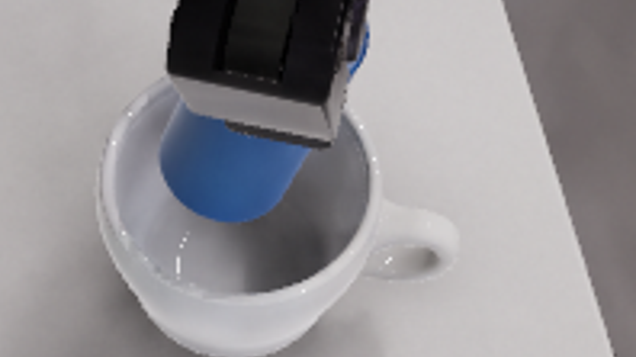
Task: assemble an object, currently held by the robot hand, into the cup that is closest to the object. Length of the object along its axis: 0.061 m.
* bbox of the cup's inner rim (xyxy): [111, 67, 368, 293]
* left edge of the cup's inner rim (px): [110, 168]
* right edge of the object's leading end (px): [289, 174]
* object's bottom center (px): [223, 162]
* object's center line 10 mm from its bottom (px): [235, 141]

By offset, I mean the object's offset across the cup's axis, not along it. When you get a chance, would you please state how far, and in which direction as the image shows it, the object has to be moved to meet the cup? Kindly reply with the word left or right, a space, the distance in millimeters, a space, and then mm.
right 4 mm
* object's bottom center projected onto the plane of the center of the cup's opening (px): [222, 176]
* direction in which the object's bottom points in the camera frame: [-0.30, 0.47, 0.83]
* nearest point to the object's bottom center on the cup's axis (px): [241, 164]
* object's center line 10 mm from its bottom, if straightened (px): [225, 139]
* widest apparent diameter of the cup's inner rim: 257 px
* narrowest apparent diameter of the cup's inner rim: 224 px

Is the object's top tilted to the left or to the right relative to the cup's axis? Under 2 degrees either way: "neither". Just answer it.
right
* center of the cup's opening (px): [240, 177]
